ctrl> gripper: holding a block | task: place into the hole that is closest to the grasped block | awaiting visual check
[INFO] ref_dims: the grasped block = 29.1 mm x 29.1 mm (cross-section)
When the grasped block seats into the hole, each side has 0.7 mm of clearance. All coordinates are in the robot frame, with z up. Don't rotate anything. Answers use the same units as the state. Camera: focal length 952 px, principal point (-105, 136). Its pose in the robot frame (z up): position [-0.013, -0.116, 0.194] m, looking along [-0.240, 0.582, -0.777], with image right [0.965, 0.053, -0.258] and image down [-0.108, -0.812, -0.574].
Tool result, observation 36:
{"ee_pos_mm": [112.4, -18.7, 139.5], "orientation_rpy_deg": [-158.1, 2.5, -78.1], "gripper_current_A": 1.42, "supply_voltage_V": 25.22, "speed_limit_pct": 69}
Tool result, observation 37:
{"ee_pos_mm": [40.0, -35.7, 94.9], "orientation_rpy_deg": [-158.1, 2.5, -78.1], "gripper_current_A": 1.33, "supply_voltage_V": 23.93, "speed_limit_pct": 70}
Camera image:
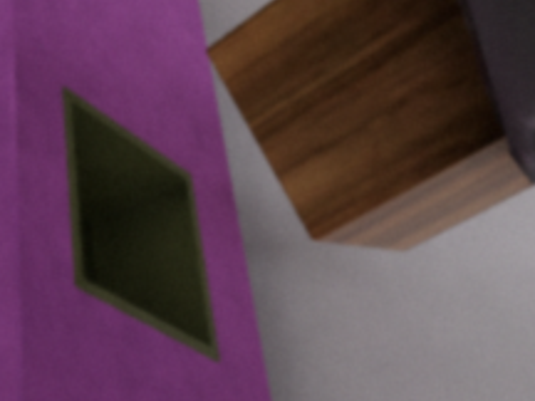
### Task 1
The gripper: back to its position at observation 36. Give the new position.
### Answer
[112.4, -18.7, 139.5]
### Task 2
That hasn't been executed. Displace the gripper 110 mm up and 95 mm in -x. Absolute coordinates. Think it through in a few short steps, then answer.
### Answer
Now at [40.0, -35.7, 94.9]
Move by [-95.0, 0.0, 110.0]
x: 40.0 - 95.0 = -55.0
y: -35.7 + 0.0 = -35.7
z: 94.9 + 110.0 = 204.9
Answer: [-55.0, -35.7, 204.9]
